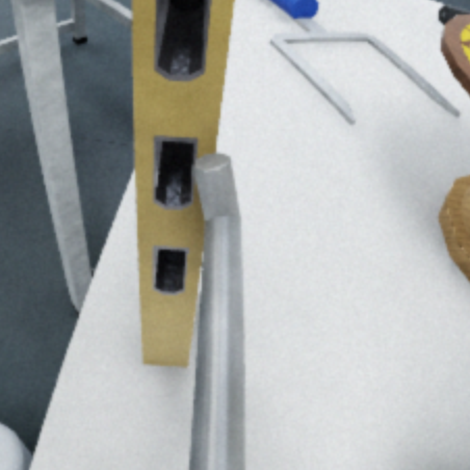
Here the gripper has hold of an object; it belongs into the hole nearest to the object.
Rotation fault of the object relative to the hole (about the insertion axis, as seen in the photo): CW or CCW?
CCW
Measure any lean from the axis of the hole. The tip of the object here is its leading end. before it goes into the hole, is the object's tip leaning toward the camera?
no
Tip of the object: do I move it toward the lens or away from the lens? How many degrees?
Toward the lens, 12°
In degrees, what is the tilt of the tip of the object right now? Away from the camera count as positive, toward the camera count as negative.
+12°
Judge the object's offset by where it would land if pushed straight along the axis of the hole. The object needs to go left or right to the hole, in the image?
Left
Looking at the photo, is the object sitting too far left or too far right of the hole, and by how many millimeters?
Too far right, 9.4 mm
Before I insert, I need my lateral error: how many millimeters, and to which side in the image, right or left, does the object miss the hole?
9.4 mm, right
